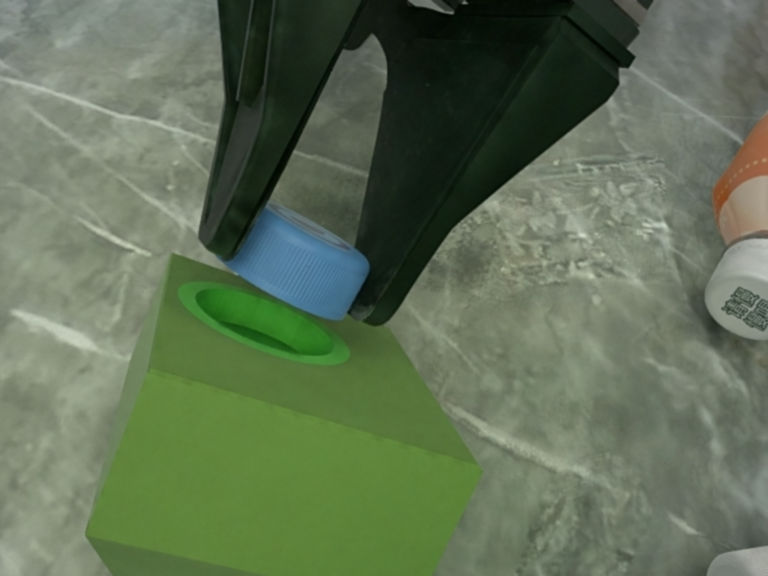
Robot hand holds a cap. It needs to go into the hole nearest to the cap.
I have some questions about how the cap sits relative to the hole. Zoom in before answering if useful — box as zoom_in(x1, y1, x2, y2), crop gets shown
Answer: zoom_in(90, 160, 420, 490)
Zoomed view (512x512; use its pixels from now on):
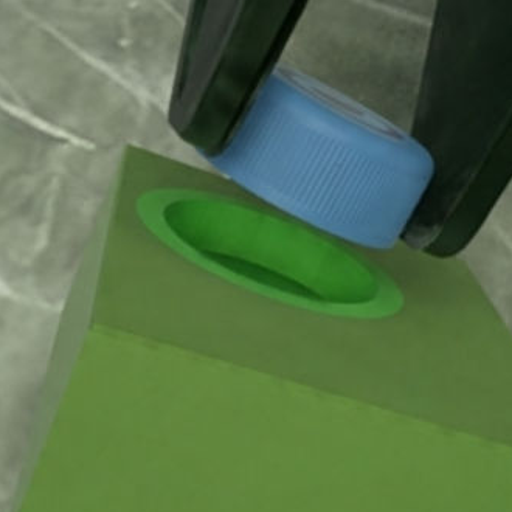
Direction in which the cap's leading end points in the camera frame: [-0.50, 0.86, 0.12]

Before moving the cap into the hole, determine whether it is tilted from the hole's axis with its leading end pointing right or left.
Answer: Left

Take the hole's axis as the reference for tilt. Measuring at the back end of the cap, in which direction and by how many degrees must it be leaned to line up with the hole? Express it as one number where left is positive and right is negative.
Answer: +7°
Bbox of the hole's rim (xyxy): [163, 199, 378, 303]
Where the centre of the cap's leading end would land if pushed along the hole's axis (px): (263, 259)

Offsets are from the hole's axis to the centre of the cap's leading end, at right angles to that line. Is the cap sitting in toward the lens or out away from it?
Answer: in
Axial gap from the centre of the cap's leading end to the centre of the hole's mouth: 11.4 mm
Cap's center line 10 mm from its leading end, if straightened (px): (318, 125)
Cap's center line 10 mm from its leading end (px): (326, 128)
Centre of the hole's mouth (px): (273, 249)
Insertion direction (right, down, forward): [-0.40, 0.90, 0.19]
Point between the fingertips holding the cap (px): (297, 168)

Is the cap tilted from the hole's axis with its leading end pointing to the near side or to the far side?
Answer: Near side

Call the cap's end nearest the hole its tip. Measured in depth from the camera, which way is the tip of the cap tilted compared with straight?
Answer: Toward the camera
